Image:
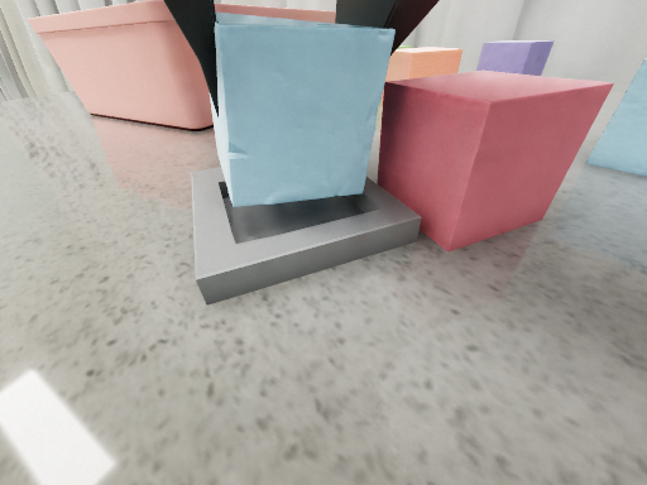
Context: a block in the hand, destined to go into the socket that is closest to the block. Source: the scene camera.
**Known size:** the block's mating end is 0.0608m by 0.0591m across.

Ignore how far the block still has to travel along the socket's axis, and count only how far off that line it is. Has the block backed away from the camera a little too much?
Yes

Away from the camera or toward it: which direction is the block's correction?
Toward the camera.

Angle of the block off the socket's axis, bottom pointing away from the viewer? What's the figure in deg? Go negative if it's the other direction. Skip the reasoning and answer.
2

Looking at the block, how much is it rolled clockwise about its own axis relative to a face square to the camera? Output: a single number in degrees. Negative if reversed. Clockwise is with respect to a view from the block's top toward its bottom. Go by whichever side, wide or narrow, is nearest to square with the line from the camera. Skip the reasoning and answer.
-15

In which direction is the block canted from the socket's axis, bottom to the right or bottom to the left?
Left

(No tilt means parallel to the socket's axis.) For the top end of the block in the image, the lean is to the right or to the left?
right
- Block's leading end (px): (284, 172)
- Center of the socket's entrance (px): (291, 194)
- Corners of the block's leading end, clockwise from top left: (218, 154), (319, 149), (363, 194), (230, 209)
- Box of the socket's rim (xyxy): [218, 162, 381, 246]
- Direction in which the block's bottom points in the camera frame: [-0.09, 0.78, 0.62]
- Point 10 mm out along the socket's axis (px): (288, 175)
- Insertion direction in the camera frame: [0.04, 0.80, 0.60]
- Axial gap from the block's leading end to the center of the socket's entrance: 7.5 mm
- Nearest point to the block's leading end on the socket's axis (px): (289, 180)
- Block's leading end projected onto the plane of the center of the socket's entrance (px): (286, 185)
